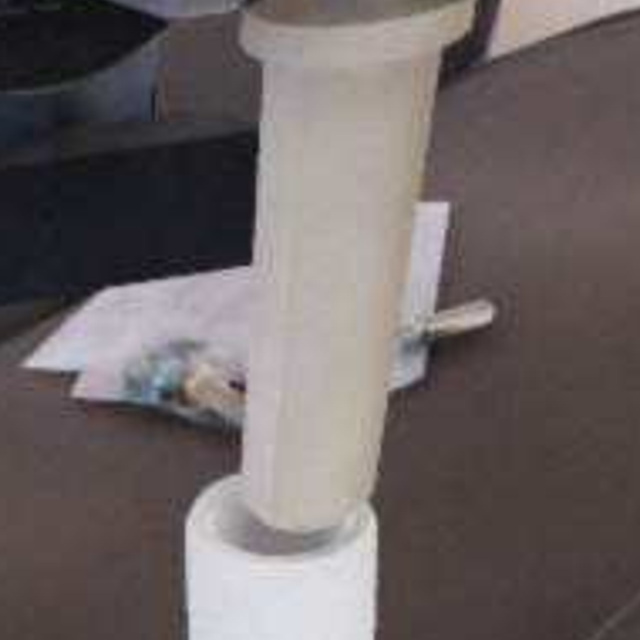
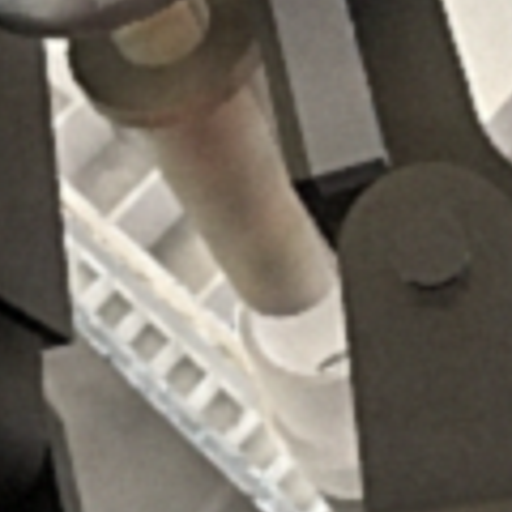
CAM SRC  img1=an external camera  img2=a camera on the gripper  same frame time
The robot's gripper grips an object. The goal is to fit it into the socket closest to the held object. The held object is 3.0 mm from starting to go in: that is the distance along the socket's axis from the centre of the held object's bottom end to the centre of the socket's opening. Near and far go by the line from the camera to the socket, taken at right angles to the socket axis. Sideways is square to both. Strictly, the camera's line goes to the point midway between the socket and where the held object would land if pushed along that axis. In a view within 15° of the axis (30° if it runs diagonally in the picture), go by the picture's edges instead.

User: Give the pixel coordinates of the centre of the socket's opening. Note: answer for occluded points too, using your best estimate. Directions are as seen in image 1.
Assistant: [279, 512]

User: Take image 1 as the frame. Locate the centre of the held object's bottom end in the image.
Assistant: [304, 503]

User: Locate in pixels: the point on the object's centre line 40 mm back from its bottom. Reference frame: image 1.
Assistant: [326, 127]

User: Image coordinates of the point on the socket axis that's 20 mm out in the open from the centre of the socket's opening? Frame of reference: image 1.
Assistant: [278, 342]

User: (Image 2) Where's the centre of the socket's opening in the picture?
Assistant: [312, 309]

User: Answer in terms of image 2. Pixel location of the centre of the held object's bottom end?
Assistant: [292, 276]

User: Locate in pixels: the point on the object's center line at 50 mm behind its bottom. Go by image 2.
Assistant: [184, 37]

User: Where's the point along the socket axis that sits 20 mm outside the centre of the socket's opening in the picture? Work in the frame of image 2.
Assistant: [282, 246]

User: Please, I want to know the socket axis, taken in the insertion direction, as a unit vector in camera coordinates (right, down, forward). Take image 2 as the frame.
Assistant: [0.14, 0.55, 0.82]

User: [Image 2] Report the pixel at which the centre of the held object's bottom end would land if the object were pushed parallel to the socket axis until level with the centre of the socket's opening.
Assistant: [296, 285]

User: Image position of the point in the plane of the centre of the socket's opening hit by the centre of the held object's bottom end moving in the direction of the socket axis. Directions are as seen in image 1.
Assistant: [304, 527]

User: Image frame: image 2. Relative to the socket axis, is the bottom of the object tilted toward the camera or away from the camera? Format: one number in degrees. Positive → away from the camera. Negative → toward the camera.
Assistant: -5

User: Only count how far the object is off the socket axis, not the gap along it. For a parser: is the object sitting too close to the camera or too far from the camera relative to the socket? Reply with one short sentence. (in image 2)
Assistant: It is too far from the camera.

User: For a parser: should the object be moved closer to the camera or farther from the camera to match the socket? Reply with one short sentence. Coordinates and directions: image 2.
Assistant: It should be moved closer to the camera.
